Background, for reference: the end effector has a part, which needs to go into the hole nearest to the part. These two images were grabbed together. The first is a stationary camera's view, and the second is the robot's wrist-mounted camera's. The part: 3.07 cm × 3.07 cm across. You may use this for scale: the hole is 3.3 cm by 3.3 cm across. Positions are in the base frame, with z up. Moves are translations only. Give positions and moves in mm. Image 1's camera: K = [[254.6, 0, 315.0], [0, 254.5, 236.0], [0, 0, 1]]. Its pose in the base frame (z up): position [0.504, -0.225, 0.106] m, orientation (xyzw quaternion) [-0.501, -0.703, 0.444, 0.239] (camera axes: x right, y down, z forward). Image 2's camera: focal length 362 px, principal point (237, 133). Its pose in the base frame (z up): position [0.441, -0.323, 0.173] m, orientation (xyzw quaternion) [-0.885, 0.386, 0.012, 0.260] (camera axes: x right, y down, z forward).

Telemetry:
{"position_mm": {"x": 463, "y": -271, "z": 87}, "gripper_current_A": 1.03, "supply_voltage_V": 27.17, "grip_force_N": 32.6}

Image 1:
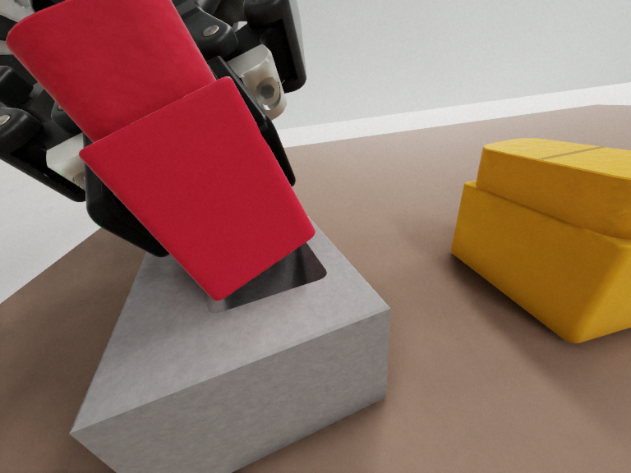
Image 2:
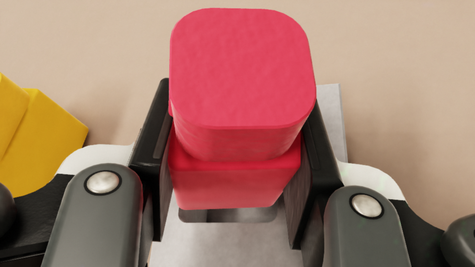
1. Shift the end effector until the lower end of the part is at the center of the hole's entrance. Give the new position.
{"x": 462, "y": -272, "z": 80}
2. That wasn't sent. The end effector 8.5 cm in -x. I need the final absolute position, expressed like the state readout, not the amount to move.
{"x": 378, "y": -271, "z": 87}
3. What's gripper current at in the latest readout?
1.03 A
